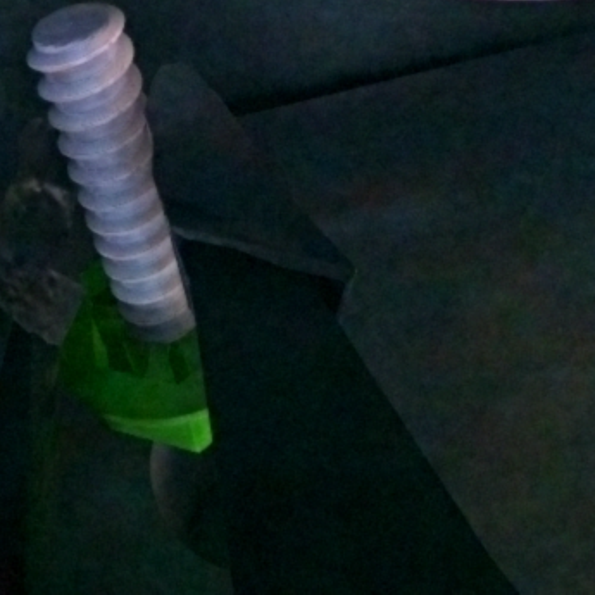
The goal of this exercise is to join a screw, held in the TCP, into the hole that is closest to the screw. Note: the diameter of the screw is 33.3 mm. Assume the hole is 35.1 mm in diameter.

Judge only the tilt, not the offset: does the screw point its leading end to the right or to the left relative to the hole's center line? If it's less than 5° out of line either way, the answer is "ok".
ok
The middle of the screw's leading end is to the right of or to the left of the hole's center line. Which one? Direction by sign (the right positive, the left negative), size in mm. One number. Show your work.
Leading end at (184, 372), hole at (255, 459)
Gap along the axis ≈ 26.3 mm
Pushed straight in, it lands at (210, 457)
Its miss has a component of 42.3 px to the left
Scale that way ≈ 6.04 px/mm
Offset = 42.3 / 6.04 = 7.0 mm
Answer: -7.0
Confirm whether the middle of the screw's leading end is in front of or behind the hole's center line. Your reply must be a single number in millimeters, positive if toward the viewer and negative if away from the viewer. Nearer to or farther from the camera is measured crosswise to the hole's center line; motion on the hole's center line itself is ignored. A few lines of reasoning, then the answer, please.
Leading end at (184, 372), hole at (255, 459)
Gap along the axis ≈ 26.3 mm
Pushed straight in, it lands at (210, 457)
Its miss has a component of 12.7 px away from the viewer
Scale that way ≈ 5.95 px/mm
Offset = 12.7 / 5.95 = 2.1 mm
Answer: -2.1
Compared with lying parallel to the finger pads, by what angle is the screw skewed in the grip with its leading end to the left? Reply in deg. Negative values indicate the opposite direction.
-1
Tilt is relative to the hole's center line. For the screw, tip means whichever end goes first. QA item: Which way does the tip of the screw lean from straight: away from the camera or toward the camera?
The tip leans 7° toward the camera.
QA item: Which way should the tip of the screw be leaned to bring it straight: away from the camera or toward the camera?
The tip should be leaned 7° away from the camera.
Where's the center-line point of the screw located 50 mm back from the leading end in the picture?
(93, 95)
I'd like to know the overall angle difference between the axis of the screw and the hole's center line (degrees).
7°
